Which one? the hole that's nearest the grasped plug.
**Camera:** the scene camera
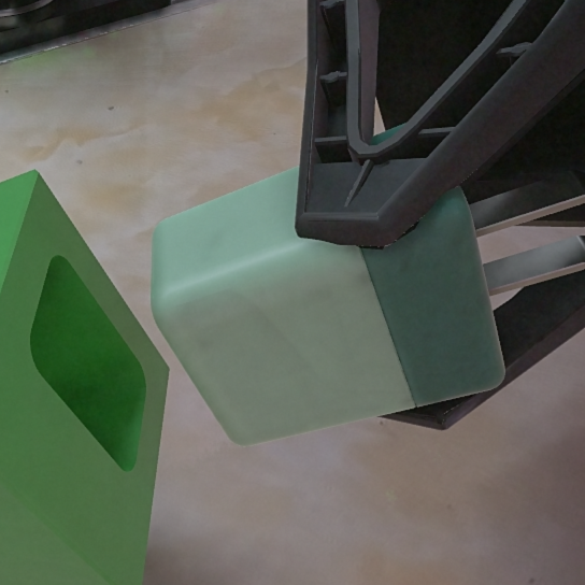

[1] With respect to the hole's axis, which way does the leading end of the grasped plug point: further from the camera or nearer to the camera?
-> nearer
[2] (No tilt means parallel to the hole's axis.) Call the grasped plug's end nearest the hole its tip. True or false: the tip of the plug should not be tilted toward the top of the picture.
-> False
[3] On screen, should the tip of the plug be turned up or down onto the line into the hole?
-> up
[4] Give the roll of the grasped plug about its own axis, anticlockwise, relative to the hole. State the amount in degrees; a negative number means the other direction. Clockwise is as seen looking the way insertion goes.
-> -2
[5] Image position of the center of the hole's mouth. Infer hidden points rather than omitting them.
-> x=95, y=366
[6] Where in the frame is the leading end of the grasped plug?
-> x=192, y=341
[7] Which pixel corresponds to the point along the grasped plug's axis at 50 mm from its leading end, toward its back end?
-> x=503, y=244
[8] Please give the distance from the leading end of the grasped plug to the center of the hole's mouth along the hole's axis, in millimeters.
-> 19.9 mm
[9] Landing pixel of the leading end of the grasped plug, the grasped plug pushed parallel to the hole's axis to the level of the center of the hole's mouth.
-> x=97, y=361
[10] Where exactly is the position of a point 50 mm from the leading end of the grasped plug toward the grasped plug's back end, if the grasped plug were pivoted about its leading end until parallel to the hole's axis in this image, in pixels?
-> x=513, y=273
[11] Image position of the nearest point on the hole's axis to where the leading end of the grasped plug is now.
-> x=191, y=347
